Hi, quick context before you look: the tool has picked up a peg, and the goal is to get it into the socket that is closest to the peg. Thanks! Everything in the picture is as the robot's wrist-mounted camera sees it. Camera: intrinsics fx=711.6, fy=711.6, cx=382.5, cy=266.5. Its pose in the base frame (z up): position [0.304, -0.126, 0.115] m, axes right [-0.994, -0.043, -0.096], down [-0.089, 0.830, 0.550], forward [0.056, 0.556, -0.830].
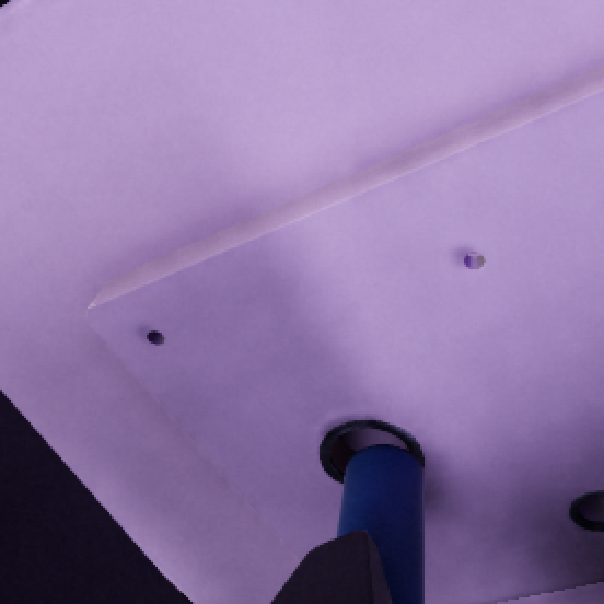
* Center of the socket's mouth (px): [370, 457]
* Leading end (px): [384, 473]
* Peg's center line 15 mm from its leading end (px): [380, 531]
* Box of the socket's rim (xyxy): [330, 428, 411, 485]
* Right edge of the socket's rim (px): [412, 463]
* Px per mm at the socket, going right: 4.9
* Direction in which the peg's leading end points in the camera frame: [0.05, -0.44, 0.90]
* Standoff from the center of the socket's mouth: 3.5 mm
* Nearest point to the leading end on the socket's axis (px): [368, 471]
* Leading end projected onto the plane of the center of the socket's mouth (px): [386, 459]
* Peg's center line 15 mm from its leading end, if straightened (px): [377, 537]
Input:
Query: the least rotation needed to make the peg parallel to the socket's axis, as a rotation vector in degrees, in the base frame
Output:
[-7, 2, 0]
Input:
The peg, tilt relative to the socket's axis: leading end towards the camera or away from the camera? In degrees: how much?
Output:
Away, 7°
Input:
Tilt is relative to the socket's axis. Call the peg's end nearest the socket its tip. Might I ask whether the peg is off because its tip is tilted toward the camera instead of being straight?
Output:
No
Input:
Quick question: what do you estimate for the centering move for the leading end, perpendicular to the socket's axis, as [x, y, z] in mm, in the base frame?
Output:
[3.3, -0.1, 0.0]
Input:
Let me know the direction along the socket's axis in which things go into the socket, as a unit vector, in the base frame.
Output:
[0.00, 0.00, -1.00]
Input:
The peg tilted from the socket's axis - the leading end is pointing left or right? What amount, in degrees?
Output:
Left, 2°
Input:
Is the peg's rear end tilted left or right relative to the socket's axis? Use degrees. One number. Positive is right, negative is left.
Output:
2
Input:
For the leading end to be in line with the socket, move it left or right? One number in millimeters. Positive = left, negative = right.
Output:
3.3
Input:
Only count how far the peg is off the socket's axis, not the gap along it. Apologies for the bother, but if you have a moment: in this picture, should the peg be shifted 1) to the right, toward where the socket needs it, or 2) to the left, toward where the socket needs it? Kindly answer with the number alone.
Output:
2
